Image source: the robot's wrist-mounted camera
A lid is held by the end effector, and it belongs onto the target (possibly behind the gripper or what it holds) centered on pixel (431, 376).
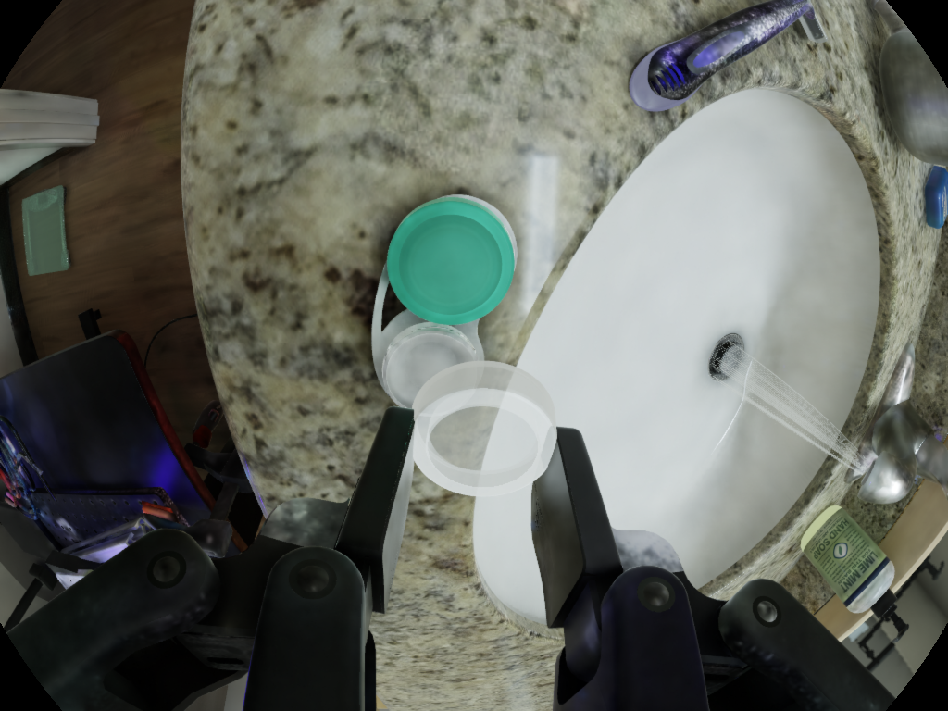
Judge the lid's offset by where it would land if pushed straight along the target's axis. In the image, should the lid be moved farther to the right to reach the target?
No
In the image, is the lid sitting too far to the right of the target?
Yes
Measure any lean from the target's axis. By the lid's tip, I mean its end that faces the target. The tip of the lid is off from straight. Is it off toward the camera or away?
toward
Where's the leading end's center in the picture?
[483, 423]
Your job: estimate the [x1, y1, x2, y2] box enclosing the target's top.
[382, 329, 480, 417]
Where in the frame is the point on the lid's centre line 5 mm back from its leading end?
[483, 438]
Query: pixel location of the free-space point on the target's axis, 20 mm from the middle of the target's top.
[435, 416]
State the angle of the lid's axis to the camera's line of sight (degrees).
38
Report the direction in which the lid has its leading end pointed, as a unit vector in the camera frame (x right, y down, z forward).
[0.03, -0.47, 0.88]
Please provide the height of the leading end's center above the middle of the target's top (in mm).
24
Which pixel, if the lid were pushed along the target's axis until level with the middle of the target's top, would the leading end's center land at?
[468, 372]
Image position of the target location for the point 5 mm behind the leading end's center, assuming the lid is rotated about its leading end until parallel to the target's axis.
[487, 437]
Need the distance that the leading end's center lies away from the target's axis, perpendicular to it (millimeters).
10
